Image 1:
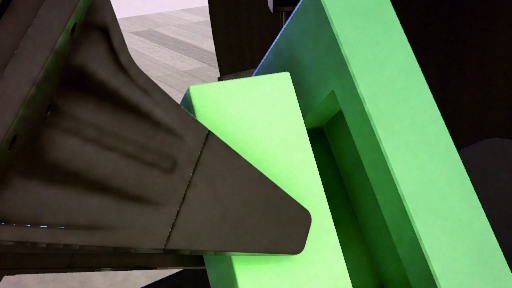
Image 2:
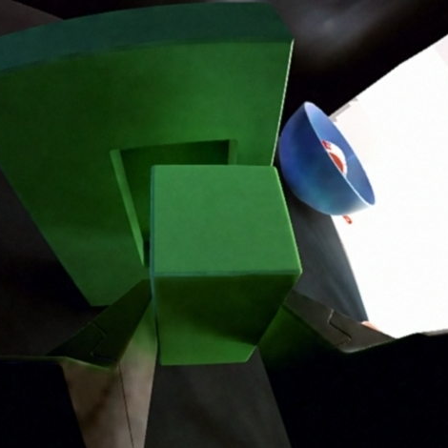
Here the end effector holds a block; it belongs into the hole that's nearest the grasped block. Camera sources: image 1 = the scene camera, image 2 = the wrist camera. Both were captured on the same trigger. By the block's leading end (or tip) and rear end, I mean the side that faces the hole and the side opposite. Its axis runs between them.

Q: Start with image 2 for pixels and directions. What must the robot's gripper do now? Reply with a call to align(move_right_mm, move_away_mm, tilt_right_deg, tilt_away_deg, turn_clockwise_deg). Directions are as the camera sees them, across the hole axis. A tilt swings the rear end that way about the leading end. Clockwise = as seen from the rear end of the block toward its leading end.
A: align(-6.9, 9.1, 1, 2, -5)

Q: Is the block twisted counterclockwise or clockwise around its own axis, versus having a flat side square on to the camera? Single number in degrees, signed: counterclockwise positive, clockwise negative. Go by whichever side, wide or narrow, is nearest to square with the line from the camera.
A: -7
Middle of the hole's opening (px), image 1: (347, 210)
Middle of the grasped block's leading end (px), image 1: (300, 187)
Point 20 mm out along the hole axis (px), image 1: (288, 228)
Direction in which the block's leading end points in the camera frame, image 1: [0.92, -0.18, 0.36]
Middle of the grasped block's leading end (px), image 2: (205, 239)
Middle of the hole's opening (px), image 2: (180, 216)
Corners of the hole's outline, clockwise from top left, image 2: (108, 150), (238, 139), (227, 260), (143, 267)
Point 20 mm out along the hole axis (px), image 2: (184, 269)
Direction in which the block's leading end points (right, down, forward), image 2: [-0.04, -0.87, 0.49]
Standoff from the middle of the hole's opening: 16 mm
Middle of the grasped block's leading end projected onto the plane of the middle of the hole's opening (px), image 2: (200, 197)
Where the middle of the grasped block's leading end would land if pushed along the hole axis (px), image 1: (346, 175)
